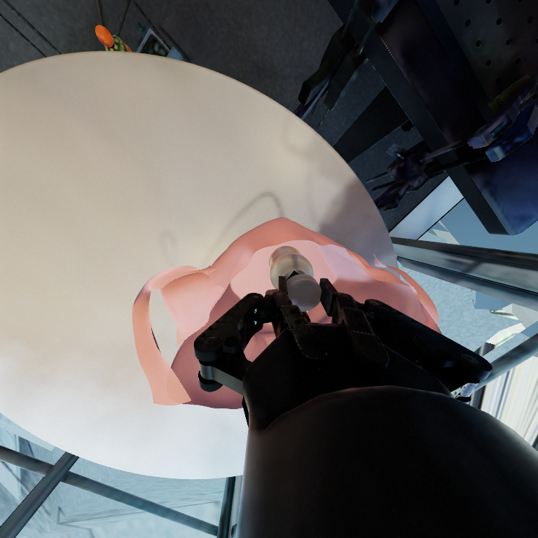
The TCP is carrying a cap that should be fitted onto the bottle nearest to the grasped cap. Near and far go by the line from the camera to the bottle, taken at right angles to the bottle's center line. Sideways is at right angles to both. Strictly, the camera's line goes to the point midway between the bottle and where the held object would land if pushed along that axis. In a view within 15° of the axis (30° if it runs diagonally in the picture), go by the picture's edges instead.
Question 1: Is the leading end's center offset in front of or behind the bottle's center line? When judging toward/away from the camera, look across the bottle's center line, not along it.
behind
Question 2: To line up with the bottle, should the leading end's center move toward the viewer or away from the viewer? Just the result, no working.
toward
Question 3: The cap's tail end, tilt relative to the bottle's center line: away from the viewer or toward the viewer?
away
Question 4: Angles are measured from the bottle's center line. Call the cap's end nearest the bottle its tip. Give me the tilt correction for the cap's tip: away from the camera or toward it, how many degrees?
Away from the camera, 7.2°
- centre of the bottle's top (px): (295, 283)
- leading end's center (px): (300, 290)
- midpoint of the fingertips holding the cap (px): (301, 285)
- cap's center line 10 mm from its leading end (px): (302, 295)
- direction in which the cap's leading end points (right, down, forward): [-0.03, -0.42, 0.91]
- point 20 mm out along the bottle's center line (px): (299, 290)
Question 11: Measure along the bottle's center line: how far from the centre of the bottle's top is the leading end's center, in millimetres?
Hard to tell from this far: probably 5 to 24 mm. A closer look would help.
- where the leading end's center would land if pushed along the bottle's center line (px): (298, 287)
